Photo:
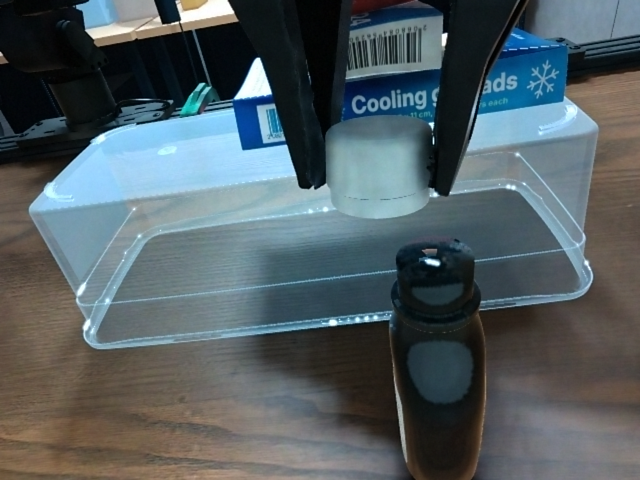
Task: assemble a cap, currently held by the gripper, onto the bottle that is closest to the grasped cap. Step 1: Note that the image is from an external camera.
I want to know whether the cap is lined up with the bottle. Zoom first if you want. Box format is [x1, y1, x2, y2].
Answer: [230, 90, 500, 360]
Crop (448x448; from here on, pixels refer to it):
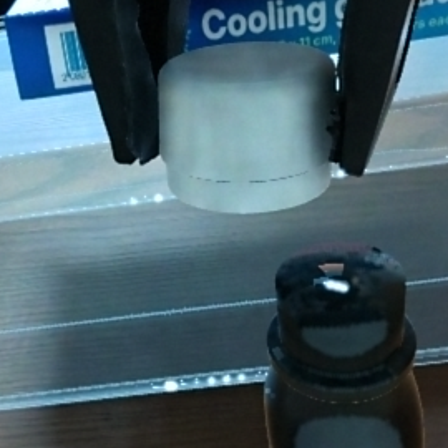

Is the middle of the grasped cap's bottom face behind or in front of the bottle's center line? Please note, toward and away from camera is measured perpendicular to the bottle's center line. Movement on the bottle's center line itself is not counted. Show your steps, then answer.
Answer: Lower end at [248, 179], bottle at [339, 278]
Gap along the axis ≈ 22.0 mm
Pushed straight on, it lands at [257, 274]
Its miss has a component of 8.2 px away from the viewer
Scale that way ≈ 3.31 px/mm
Offset = 8.2 / 3.31 = 2.5 mm
Answer: behind

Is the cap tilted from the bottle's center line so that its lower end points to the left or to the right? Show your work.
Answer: Lower end at [248, 179]
20 mm back along its center line: [245, 68]
If it were straight, that would be at [238, 75]
The difference has a component of 6.8 px to the right
At about 6.14 px/mm, that's 6.8 / 6.14 = 1.1 mm
Its upper end leans asin(1.1 / 20) = 3° that way, so its lower end points to the left
Answer: left

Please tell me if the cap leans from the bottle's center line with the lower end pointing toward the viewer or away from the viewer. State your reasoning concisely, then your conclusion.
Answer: If it were straight, the cap would be seen about 58° from end-on
It's seen about 67° from end-on
Its upper end leans 67 - 58 = 9° away from the viewer, so its lower end points toward the viewer
Answer: toward
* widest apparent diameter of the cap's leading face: 163 px
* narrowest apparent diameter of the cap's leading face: 64 px
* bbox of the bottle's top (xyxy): [275, 240, 406, 322]
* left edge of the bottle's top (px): [274, 281]
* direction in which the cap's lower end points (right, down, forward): [0.09, 0.88, 0.47]
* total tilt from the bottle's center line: 10°
